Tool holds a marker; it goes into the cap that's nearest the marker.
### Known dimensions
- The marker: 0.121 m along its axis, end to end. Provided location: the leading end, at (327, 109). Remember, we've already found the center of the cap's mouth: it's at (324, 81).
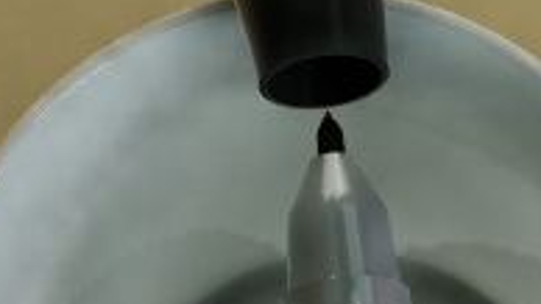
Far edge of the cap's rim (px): (327, 105)
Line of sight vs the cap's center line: 64.3°
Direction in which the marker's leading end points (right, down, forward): [-0.09, -0.95, 0.28]
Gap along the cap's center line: 5 mm
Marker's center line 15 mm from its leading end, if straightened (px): (340, 226)
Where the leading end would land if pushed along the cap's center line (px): (323, 75)
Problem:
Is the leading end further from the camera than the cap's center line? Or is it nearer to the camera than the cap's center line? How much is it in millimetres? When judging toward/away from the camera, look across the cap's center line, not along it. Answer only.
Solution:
2 mm nearer
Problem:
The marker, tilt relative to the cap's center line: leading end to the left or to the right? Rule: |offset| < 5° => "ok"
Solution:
ok
